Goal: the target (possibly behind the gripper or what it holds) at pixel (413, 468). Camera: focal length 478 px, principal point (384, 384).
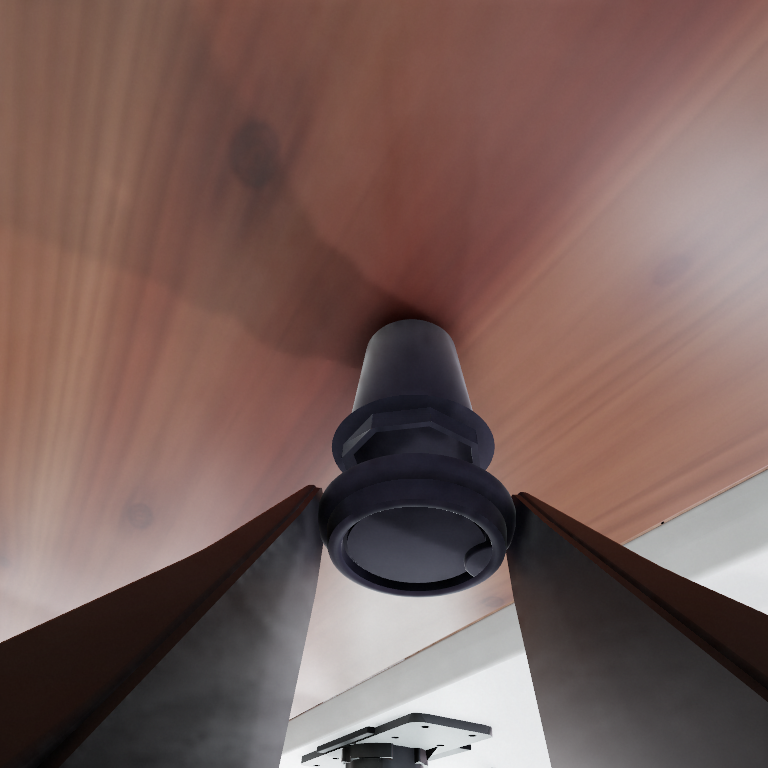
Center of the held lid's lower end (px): (415, 519)
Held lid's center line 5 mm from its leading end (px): (415, 543)
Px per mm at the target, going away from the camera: 2.9
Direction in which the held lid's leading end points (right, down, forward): [0.04, -0.63, 0.78]
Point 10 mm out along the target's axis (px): (414, 509)
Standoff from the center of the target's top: 15 mm
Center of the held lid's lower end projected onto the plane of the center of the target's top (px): (414, 455)
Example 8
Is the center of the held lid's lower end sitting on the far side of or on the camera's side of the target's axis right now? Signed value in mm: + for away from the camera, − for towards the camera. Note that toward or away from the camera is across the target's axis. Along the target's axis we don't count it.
-4
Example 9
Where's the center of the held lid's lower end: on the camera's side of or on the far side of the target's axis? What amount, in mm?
Camera's side, 4 mm
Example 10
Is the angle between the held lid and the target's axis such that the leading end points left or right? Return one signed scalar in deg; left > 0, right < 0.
0
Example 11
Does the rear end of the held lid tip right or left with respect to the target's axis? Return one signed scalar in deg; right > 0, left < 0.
0
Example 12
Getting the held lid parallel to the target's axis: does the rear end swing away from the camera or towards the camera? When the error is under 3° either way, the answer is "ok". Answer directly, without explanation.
Away
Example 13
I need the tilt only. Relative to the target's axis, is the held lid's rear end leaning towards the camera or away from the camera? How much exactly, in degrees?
Towards, 4°
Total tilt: 4°
